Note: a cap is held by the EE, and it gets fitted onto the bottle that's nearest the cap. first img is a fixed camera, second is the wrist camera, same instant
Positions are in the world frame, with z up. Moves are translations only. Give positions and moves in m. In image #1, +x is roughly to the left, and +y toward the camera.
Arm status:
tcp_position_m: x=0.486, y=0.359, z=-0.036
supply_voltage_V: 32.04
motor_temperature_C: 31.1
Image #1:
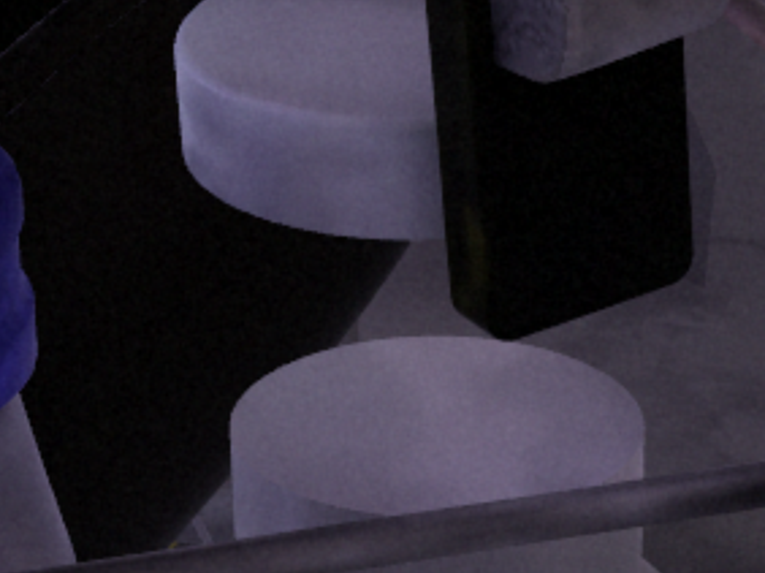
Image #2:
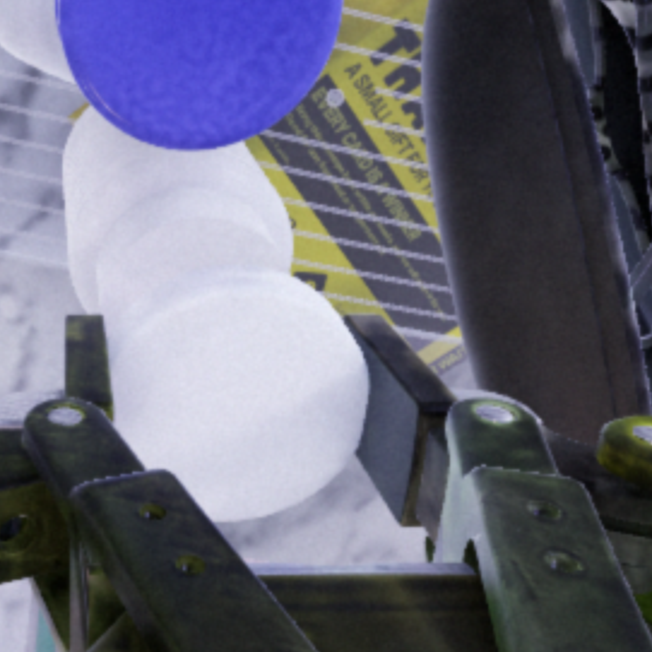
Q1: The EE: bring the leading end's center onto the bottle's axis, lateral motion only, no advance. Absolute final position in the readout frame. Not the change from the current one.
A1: x=0.486, y=0.359, z=-0.036

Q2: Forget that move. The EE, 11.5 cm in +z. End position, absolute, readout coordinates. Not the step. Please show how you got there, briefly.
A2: Now at x=0.486, y=0.359, z=-0.036
Move by x=0.000, y=0.000, z=0.115
x: 0.486 + 0.000 = 0.486
y: 0.359 + 0.000 = 0.359
z: -0.036 + 0.115 = 0.079
So: x=0.486, y=0.359, z=0.079
